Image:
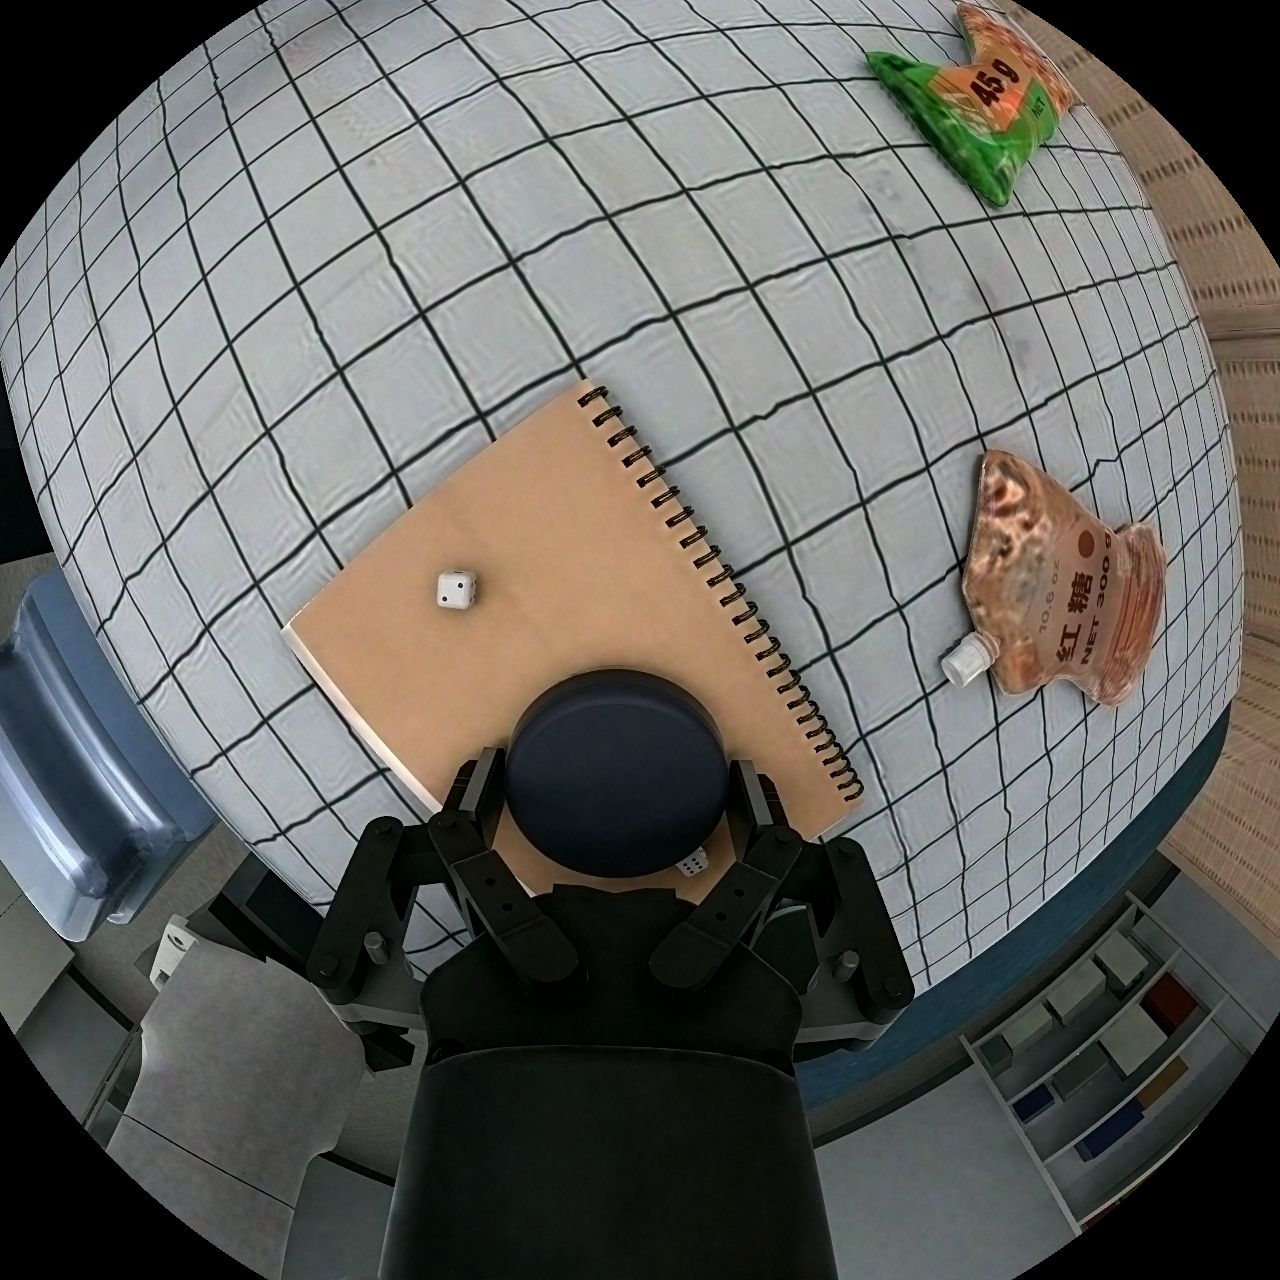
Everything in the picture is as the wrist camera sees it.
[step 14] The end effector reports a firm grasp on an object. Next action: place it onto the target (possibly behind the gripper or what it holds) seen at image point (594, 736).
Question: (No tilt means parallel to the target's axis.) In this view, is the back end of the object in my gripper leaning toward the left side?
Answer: Yes

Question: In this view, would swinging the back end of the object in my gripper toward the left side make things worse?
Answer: Yes

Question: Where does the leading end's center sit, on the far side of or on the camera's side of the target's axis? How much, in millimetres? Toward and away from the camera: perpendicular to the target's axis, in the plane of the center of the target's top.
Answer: 12 mm to the far side

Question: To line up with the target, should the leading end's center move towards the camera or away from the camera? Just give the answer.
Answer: towards

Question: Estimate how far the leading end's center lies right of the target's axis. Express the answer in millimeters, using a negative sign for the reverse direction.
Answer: 7

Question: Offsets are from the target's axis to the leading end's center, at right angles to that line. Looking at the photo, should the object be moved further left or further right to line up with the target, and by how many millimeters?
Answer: Further left, 7 mm
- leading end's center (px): [616, 773]
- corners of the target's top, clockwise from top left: [277, 634], [593, 365], [872, 801], [603, 961]
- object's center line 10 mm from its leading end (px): [616, 787]
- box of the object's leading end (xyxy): [507, 668, 726, 857]
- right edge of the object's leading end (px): [726, 766]
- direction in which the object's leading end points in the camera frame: [-0.03, -0.27, 0.96]
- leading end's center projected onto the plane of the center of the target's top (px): [615, 763]
